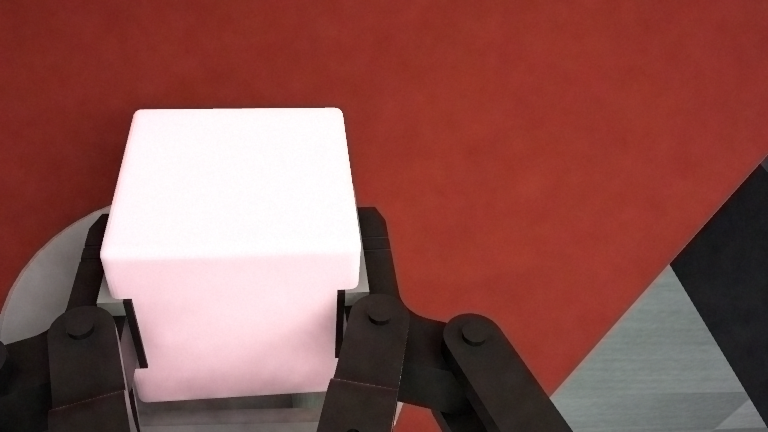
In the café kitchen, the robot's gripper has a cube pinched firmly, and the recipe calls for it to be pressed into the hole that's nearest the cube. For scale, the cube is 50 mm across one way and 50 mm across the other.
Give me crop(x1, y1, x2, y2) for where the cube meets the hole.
crop(70, 22, 480, 432)
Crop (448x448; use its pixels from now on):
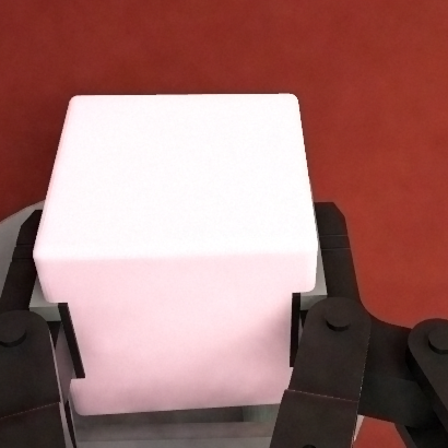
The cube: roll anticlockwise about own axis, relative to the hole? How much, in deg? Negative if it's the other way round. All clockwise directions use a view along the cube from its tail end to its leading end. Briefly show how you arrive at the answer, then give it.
Across its leading end, its midline runs from (89, 329) to (299, 319)
Matched to the hole, that would run from (88, 335) to (298, 313)
So it's rolled about 4° clockwise
=> -4
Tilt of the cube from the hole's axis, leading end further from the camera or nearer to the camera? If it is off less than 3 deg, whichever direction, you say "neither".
neither
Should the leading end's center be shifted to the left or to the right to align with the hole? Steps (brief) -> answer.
Leading end at (196, 324), hole at (164, 332)
Gap along the axis ≈ 9.7 mm
Pushed straight in, it lands at (190, 347)
Its miss has a component of 28.8 px to the right
Scale that way ≈ 4.06 px/mm
Offset = 28.8 / 4.06 = 7.1 mm
=> left
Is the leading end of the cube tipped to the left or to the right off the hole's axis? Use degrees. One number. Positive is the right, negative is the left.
12
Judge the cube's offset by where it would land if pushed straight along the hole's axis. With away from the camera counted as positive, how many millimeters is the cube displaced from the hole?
-3.0 mm
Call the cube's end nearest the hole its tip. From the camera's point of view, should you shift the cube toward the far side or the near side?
The far side
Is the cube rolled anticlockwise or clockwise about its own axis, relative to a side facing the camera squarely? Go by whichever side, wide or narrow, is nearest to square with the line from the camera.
clockwise
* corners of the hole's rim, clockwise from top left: (61, 250), (253, 260), (275, 421), (48, 425)
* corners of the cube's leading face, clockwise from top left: (100, 254), (291, 248), (308, 405), (75, 419)
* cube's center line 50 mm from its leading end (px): (182, 160)
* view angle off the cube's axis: 40 deg
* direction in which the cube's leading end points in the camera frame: [-0.07, 0.75, 0.66]
